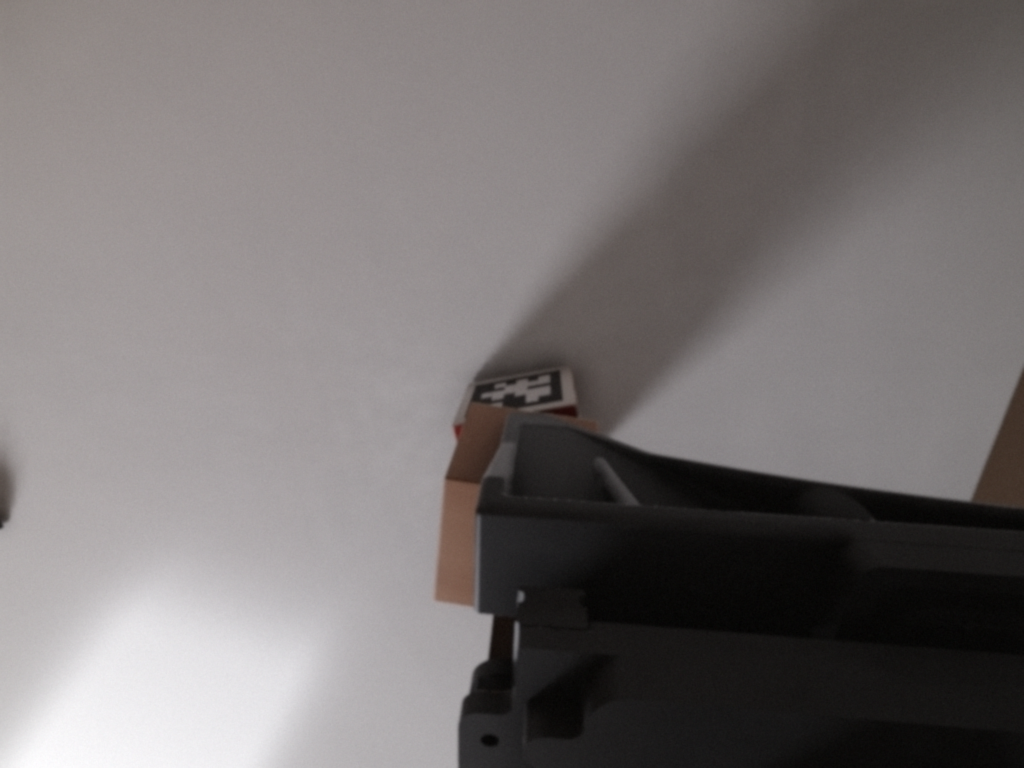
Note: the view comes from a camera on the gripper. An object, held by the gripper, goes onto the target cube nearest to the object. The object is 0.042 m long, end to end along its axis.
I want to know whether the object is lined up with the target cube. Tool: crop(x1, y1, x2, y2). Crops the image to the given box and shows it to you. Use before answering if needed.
crop(390, 290, 660, 560)
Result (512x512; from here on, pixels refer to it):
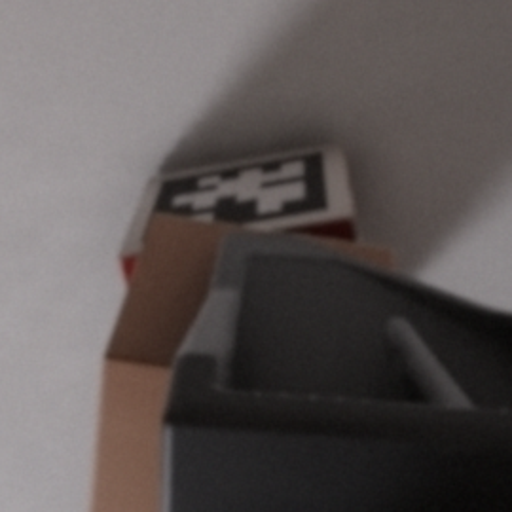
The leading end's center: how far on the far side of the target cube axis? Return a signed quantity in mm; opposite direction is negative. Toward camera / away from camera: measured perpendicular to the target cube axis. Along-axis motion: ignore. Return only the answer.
-3.8
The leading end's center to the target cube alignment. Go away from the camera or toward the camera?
away
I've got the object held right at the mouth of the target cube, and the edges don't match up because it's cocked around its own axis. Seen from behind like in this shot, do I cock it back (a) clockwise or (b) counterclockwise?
b
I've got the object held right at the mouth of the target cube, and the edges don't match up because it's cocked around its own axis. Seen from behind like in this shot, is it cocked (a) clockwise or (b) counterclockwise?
a
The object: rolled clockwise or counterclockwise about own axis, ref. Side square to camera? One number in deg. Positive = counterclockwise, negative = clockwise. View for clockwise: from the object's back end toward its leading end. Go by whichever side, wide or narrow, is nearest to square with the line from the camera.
-3
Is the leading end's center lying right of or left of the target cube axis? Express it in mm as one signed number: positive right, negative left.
0.1
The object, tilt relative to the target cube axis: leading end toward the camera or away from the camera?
toward
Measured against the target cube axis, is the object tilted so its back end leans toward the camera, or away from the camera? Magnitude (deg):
4 degrees away
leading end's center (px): (258, 331)
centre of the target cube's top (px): (257, 343)
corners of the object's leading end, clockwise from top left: (154, 209), (397, 246), (355, 443), (132, 408)
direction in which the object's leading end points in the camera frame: [0.08, -0.39, 0.92]
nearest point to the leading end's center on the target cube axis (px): (256, 351)
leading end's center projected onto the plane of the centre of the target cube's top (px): (259, 324)
